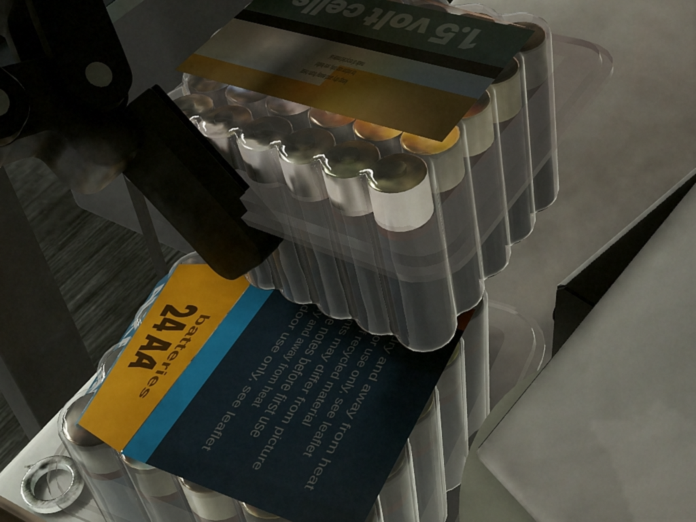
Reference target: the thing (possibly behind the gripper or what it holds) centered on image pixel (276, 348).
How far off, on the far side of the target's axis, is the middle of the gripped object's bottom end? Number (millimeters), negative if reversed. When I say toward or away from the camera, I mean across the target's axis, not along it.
+17.8
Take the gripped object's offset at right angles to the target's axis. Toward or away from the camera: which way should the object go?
Toward the camera
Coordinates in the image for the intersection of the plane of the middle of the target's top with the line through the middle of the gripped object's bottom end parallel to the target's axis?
(379, 270)
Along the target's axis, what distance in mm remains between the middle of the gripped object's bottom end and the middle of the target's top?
14.4 mm
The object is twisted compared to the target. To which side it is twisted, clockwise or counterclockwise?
Clockwise
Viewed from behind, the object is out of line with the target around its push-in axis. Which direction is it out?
Clockwise
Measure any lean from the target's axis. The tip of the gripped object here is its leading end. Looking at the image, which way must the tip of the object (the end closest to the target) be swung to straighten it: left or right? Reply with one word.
left
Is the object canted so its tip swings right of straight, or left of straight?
Right
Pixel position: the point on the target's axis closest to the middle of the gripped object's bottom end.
(266, 304)
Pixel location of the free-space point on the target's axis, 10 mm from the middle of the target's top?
(269, 318)
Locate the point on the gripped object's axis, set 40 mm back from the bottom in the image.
(340, 71)
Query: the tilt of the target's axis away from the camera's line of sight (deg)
39.8°
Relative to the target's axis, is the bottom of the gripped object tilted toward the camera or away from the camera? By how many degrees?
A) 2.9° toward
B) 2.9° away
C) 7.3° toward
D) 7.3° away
A
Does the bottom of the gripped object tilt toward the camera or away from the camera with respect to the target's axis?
toward
